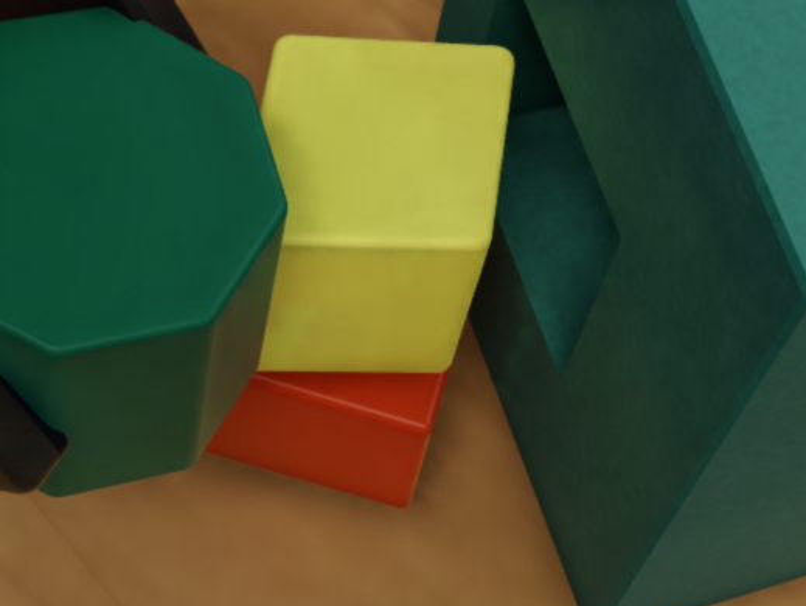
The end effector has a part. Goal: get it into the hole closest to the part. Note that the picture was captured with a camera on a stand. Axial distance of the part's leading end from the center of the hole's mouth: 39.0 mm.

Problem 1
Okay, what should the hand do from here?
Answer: Swing the part's back end 3° toward the bottom of the picture, pivoting on its leading end. Move the part 1.7 mm toward the bottom of the picture and 20.8 mm away from the viewer. Then push it straight in.
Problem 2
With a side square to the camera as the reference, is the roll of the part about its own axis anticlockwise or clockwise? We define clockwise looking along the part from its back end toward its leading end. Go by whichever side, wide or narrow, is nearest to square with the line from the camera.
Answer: anticlockwise
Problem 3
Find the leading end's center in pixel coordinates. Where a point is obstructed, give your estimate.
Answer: (255, 229)
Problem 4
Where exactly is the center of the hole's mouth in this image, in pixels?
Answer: (535, 179)
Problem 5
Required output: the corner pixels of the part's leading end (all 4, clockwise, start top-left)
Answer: (246, 62), (295, 218), (264, 377), (223, 238)
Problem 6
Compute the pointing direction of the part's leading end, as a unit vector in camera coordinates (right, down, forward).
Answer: [0.92, -0.21, 0.32]
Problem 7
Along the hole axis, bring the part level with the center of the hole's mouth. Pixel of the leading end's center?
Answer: (586, 152)
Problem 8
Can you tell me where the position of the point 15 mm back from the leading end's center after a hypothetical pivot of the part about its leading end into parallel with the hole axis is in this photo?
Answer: (119, 261)
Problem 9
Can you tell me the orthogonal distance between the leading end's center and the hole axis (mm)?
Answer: 20.9
